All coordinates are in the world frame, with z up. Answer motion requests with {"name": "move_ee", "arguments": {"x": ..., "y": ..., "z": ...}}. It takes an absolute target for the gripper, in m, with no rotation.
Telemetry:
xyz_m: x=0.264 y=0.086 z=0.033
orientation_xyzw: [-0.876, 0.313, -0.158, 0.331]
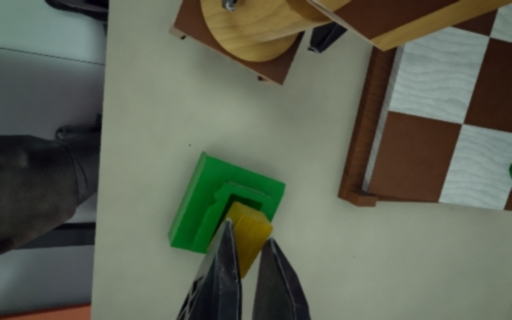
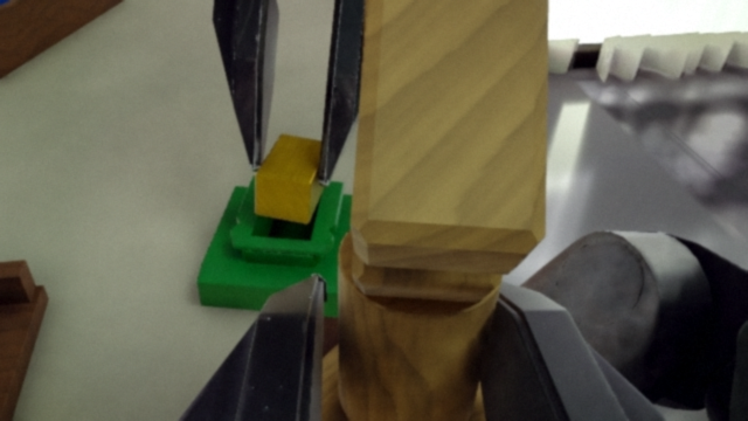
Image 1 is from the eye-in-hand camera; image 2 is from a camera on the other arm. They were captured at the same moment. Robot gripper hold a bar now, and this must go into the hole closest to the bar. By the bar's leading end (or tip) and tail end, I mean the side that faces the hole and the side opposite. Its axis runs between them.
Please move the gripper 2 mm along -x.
{"name": "move_ee", "arguments": {"x": 0.262, "y": 0.086, "z": 0.033}}

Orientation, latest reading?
[-0.876, 0.313, -0.158, 0.331]
